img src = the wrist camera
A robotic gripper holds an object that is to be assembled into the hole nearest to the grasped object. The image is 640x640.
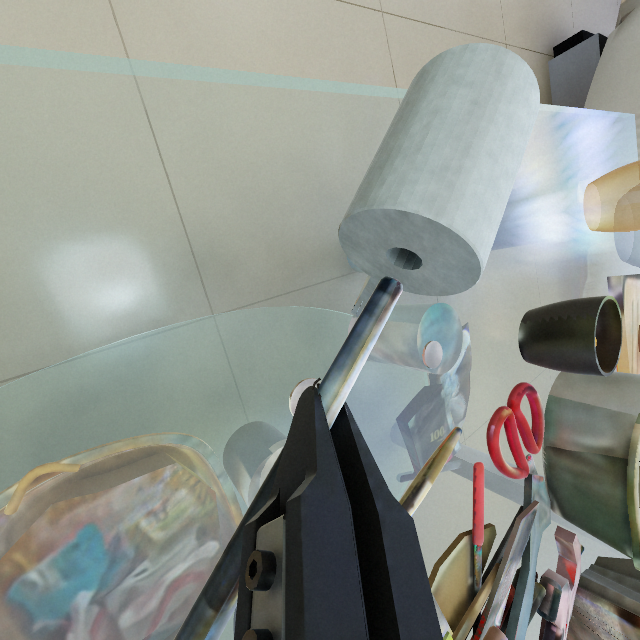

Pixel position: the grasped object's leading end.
[394, 279]

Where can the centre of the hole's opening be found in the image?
[403, 259]

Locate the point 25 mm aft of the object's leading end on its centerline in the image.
[352, 356]

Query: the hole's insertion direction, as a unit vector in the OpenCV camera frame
[0.42, -0.88, 0.24]

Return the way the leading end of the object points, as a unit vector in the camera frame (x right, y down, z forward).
[0.48, -0.88, -0.04]

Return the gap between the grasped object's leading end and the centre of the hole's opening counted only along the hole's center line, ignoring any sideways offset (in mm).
9.9

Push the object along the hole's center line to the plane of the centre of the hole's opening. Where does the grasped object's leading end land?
[406, 250]

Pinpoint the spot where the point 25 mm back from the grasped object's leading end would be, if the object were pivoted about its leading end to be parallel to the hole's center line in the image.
[360, 359]

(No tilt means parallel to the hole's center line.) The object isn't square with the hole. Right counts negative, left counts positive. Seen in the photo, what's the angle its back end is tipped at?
6°

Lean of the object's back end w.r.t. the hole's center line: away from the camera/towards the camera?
Away

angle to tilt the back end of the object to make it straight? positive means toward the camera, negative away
+16°

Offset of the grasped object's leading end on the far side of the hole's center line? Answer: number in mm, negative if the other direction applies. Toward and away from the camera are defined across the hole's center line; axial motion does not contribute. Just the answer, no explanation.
-5.2

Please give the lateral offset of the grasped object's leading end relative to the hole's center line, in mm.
5.2
